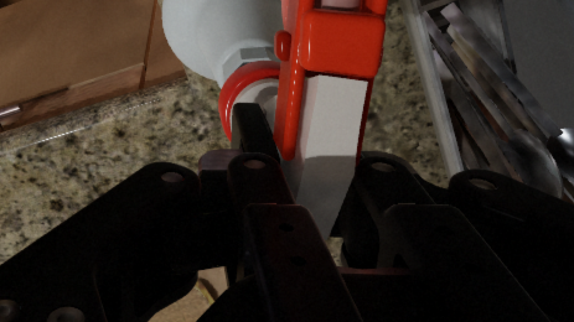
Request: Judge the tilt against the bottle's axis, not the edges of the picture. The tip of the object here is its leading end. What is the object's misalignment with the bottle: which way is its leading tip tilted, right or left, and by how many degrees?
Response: Left, 4 degrees
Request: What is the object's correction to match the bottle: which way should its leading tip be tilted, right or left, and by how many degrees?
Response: Right, 4 degrees
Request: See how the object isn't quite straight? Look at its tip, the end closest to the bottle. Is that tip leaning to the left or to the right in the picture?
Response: Left
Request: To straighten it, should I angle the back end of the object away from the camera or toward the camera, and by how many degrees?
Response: Away from the camera, 14 degrees
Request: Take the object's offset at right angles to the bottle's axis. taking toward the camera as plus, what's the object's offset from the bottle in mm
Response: +8 mm
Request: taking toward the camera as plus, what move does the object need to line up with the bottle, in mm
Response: -8 mm
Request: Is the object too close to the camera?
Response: Yes.
